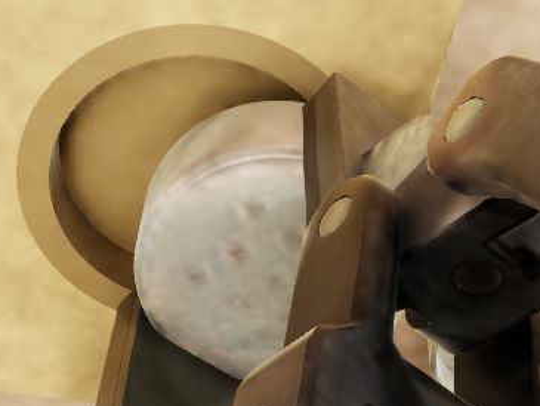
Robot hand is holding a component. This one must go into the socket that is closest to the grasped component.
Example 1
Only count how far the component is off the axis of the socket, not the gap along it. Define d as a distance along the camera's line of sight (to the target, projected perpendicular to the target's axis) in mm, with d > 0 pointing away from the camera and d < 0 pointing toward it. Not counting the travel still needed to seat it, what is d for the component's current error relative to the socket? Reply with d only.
1.6

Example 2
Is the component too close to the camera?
No.

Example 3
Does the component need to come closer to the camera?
Yes.

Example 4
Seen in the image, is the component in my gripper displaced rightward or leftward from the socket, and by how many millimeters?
Rightward, 12.3 mm

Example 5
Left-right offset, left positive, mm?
-12.3 mm

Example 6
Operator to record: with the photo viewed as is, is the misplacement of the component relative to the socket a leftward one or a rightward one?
Rightward

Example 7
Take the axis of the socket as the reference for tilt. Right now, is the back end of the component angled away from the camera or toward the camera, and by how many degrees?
Toward the camera, 3 degrees
